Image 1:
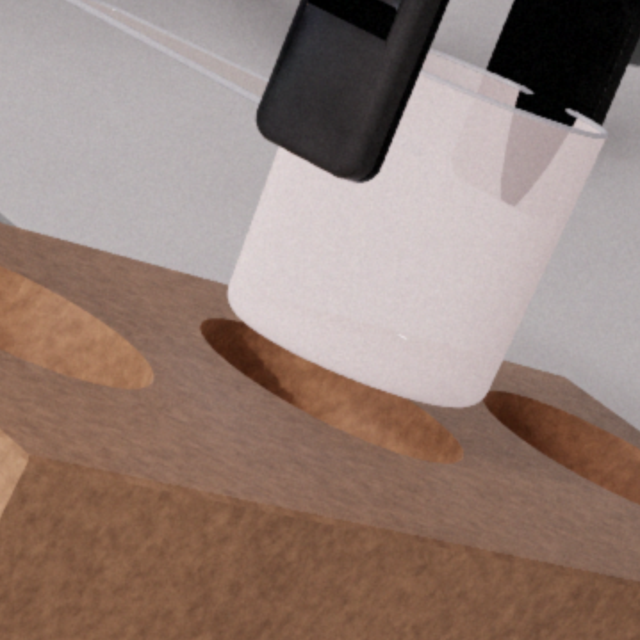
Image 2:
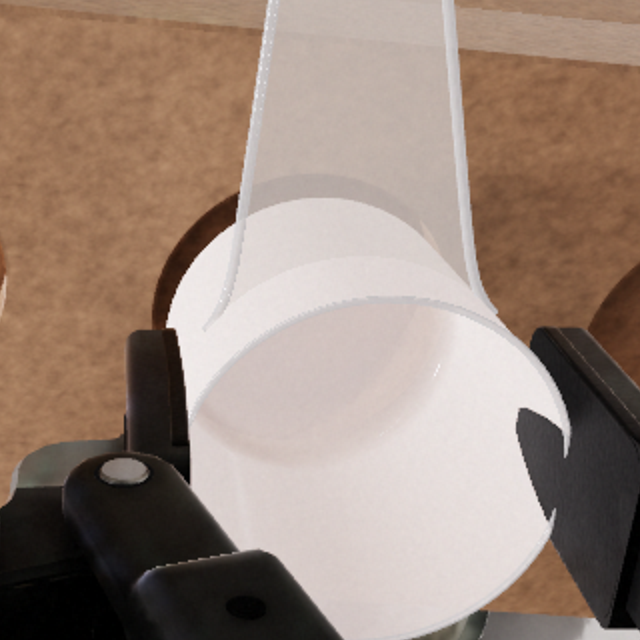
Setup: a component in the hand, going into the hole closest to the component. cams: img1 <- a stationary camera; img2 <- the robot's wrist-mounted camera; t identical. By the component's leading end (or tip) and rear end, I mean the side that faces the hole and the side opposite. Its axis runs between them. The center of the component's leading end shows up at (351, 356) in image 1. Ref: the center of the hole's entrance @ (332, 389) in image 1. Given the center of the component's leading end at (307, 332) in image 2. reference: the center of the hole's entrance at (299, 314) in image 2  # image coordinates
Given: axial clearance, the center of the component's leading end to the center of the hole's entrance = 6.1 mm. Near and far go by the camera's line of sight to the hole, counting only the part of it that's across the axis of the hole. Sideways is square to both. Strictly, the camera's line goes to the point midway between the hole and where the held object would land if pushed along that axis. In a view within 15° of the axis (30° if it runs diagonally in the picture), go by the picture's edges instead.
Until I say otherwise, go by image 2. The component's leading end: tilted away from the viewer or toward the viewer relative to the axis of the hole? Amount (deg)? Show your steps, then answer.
If it were straight, the component would be seen about 29° from end-on
It's seen about 24° from end-on
Its rear end leans 29 - 24 = 5° toward the viewer, so its leading end points away from the viewer
So: Away, 5°
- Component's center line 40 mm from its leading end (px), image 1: (447, 123)
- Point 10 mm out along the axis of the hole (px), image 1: (360, 334)
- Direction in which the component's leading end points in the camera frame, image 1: [-0.38, 0.91, 0.17]
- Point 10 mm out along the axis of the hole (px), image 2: (309, 344)
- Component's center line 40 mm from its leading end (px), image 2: (357, 453)
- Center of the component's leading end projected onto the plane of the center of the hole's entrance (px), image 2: (301, 314)
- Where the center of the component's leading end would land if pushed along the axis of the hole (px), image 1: (333, 390)
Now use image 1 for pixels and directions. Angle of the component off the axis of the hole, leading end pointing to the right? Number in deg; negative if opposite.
5
